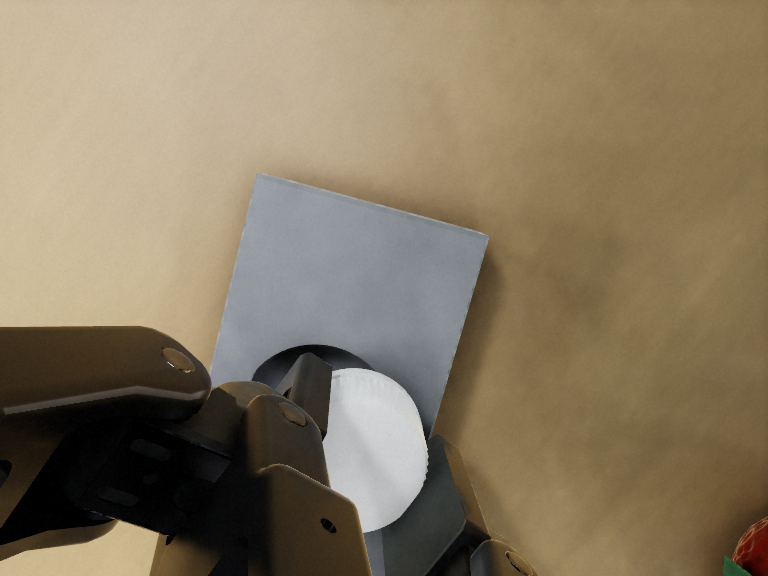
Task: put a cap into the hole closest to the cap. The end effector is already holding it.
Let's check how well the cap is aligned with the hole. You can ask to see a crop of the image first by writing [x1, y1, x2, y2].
[150, 136, 590, 576]
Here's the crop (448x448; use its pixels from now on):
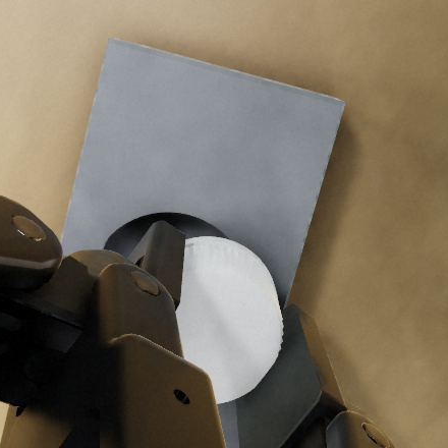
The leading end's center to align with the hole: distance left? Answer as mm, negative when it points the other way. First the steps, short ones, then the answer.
Leading end at [206, 303], hole at [169, 291]
Gap along the axis ≈ 1.8 mm
Pushed straight in, it lands at [207, 300]
Its miss has a component of 39.1 px right
Scale that way ≈ 4.45 px/mm
Offset = 39.1 / 4.45 = 8.8 mm
Final answer: 8.8
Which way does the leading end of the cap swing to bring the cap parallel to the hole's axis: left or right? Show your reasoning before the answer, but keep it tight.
Leading end at [206, 303]
10 mm back along its center line: [207, 323]
If it were straight, that would be at [203, 321]
The difference has a component of 4.3 px right
At about 4.83 px/mm, that's 4.3 / 4.83 = 0.9 mm
Its back end leans asin(0.9 / 10) = 5° that way, so its leading end points left
Final answer: Right
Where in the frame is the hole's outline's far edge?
[150, 365]
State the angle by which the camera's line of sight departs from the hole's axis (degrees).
21°
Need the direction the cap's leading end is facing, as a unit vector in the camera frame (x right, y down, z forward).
[-0.06, -0.18, 0.98]
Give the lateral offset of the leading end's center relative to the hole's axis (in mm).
8.8 mm
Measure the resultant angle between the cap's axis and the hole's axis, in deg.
5°
